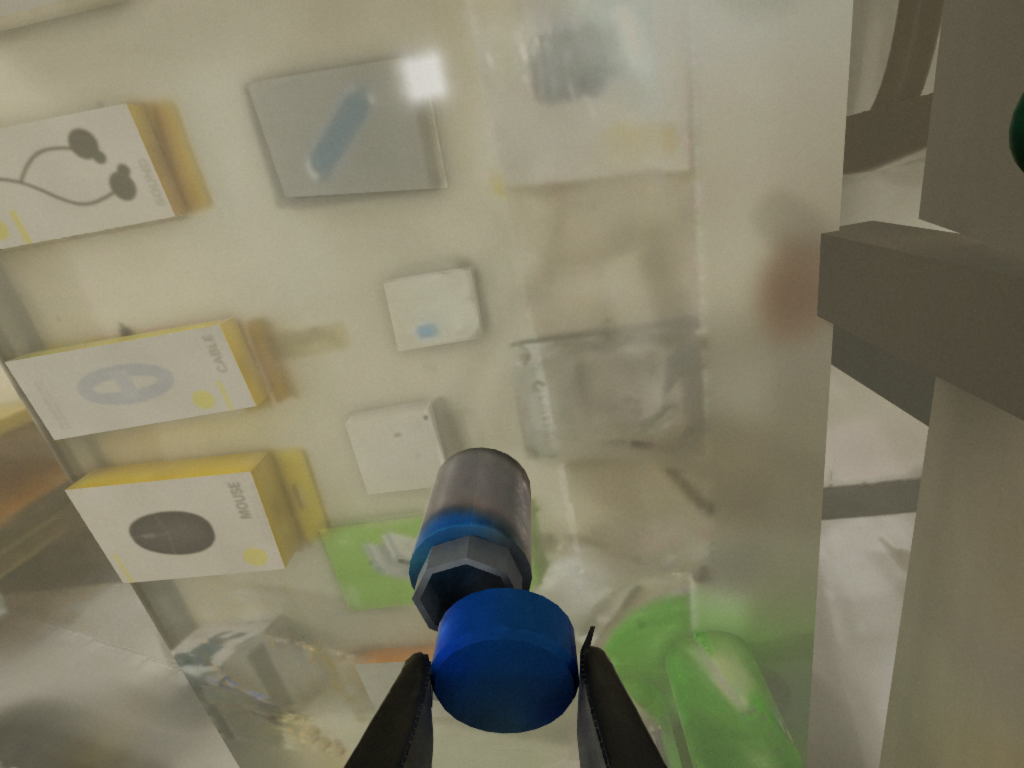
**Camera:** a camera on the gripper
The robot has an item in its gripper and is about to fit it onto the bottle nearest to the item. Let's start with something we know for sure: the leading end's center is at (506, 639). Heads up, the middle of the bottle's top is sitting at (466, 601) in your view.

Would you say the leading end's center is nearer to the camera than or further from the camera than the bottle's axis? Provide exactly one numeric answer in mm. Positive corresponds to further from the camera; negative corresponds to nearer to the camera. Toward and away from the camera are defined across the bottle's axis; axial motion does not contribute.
5.3

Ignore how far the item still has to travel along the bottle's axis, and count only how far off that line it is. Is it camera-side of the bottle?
No.

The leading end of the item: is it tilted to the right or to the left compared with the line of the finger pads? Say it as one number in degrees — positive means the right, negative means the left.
0

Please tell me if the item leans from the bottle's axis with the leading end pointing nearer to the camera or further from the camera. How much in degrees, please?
nearer, 1 deg

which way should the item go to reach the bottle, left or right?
left

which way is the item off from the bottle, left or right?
right
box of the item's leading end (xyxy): [437, 587, 575, 685]
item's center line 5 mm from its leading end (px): (505, 663)
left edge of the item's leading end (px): (437, 633)
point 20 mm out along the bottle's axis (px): (452, 702)
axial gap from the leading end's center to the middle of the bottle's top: 3.1 mm
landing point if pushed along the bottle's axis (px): (506, 626)
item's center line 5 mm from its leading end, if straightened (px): (505, 662)
